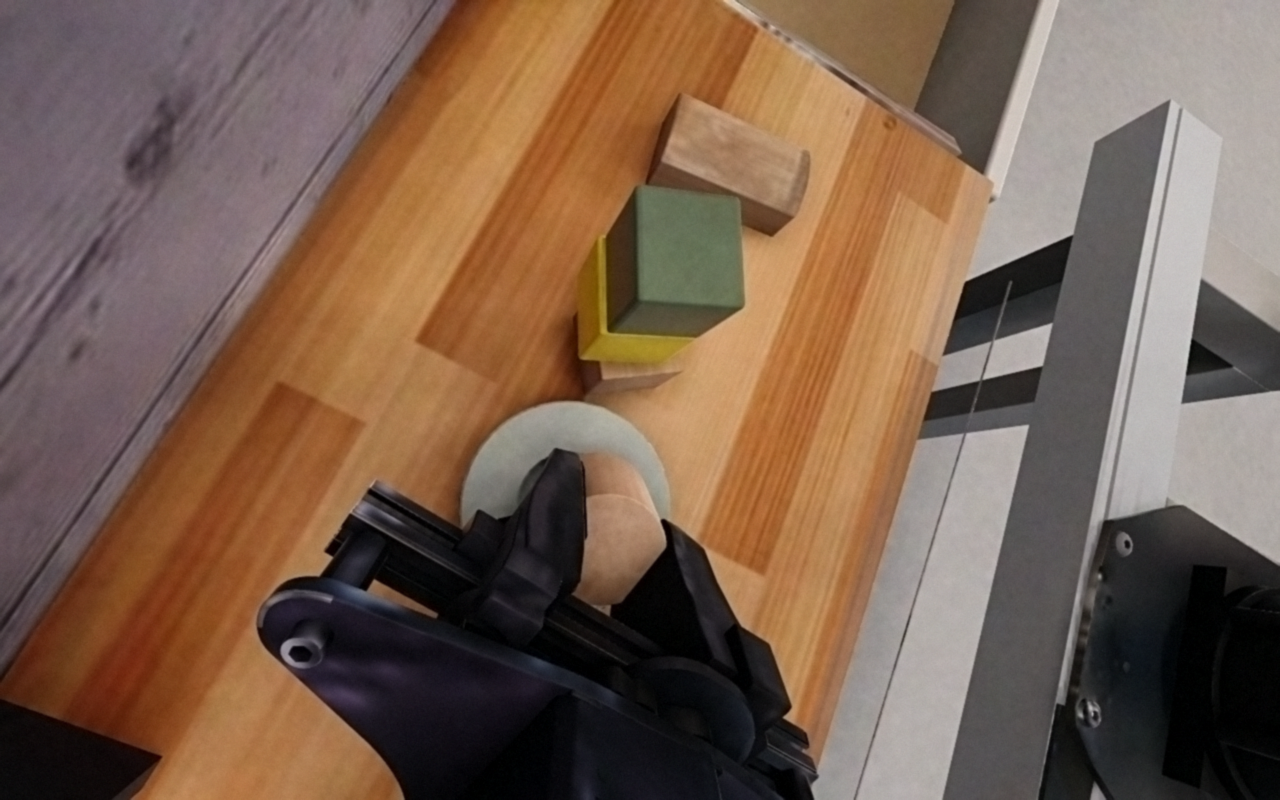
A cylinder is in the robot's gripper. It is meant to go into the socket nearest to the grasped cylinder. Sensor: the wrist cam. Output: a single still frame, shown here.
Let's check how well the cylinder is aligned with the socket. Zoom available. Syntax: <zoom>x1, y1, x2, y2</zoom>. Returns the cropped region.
<zoom>440, 380, 690, 630</zoom>
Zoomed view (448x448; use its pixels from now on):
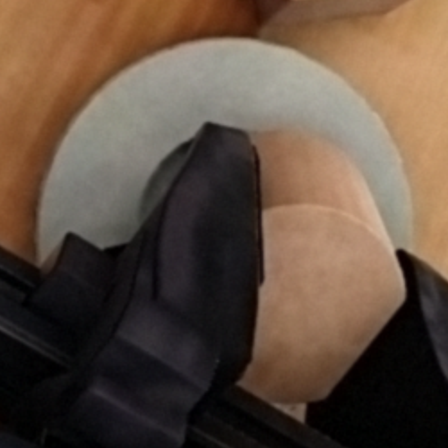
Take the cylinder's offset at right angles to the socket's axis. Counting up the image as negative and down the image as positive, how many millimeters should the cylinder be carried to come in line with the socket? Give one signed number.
+1.3 mm
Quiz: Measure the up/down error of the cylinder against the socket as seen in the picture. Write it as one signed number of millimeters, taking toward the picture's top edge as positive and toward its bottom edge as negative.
+1.3 mm
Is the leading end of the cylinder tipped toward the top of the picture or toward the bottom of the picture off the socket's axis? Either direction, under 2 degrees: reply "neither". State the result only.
up
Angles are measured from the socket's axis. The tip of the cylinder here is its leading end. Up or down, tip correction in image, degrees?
Down 25°
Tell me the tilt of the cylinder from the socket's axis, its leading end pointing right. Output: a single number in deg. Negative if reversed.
8
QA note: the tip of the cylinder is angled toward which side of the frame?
Right
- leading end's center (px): (280, 216)
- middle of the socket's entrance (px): (234, 225)
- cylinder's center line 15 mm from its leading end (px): (287, 261)
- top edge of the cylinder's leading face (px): (284, 128)
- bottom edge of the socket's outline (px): (232, 325)
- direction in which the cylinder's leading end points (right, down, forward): [-0.14, -0.25, 0.96]
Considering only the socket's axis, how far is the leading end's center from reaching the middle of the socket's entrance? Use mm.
Can't tell exactly when looking along the axis: roughly 0 to 16 mm. A side view would help.
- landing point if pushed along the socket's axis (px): (266, 216)
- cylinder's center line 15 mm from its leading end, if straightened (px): (304, 215)
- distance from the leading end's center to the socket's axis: 5.4 mm
